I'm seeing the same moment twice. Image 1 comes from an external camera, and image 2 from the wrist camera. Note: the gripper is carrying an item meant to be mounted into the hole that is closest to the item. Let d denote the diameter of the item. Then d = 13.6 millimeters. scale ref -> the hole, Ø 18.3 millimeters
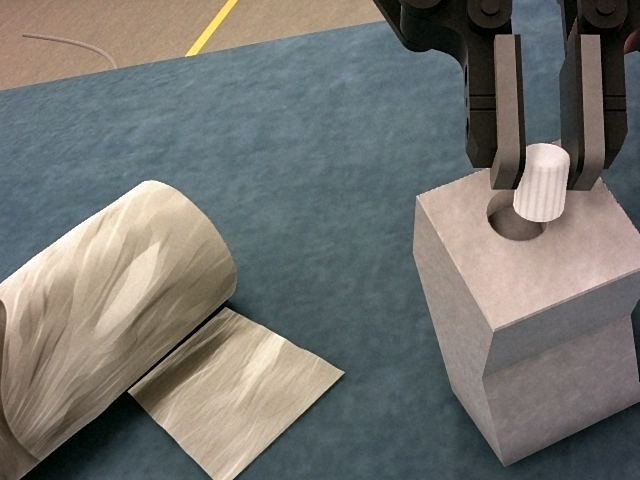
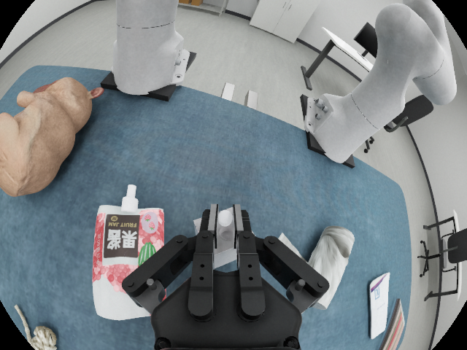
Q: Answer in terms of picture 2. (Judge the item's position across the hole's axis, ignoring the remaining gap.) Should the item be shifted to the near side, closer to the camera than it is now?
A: Yes
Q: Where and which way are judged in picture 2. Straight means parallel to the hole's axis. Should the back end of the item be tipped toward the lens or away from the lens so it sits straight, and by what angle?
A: Away from the lens, 27°
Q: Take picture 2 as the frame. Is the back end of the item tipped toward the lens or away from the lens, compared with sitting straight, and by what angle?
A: Toward the lens, 27°
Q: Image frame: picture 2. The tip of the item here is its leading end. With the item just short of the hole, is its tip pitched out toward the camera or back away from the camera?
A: Back away from the camera
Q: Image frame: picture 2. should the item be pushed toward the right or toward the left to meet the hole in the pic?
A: toward the right
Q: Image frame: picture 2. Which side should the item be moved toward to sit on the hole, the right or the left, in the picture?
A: right
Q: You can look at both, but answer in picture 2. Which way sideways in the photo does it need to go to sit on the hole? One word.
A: right
